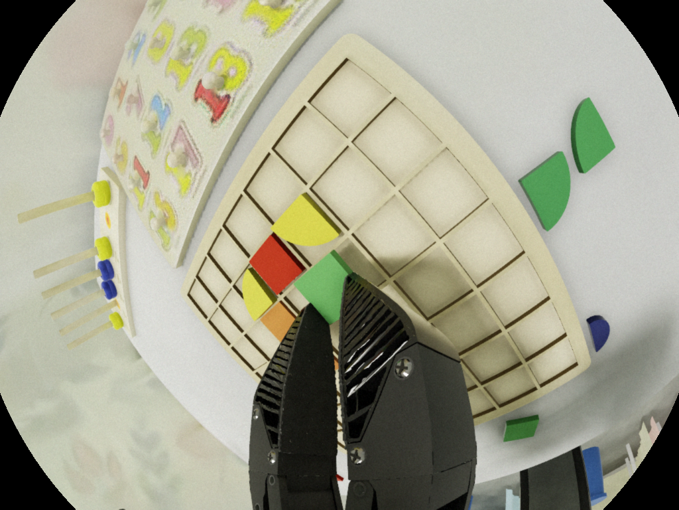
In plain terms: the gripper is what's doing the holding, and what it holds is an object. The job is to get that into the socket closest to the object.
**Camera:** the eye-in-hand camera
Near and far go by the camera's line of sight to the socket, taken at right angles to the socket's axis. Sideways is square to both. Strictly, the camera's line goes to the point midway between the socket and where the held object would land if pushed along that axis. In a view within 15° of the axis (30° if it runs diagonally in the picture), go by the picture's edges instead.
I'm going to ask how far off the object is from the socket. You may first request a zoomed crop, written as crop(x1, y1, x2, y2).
crop(280, 220, 430, 370)
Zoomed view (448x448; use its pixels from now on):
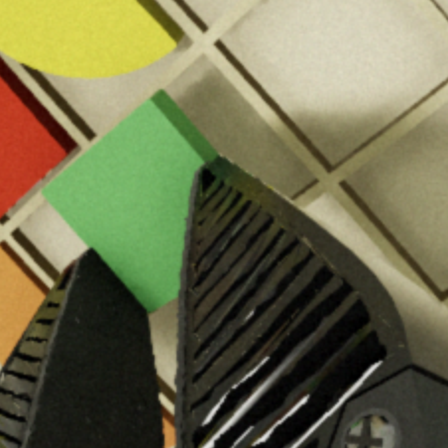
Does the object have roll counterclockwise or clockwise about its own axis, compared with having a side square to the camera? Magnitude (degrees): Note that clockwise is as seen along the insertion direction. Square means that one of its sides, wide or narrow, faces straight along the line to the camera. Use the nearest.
clockwise, 11°
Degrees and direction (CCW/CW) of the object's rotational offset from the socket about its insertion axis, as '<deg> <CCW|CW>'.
2 CW
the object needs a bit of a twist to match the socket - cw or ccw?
ccw
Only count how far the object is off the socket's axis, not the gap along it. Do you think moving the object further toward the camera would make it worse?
No
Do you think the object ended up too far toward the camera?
No
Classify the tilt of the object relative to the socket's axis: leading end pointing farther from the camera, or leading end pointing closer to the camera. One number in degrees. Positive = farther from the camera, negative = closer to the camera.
1
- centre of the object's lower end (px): (160, 200)
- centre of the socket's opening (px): (203, 165)
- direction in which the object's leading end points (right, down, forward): [0.34, -0.33, 0.88]
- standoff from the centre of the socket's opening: 12 mm
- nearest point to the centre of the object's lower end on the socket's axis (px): (177, 198)
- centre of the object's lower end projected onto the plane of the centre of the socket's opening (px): (187, 168)
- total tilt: 1°
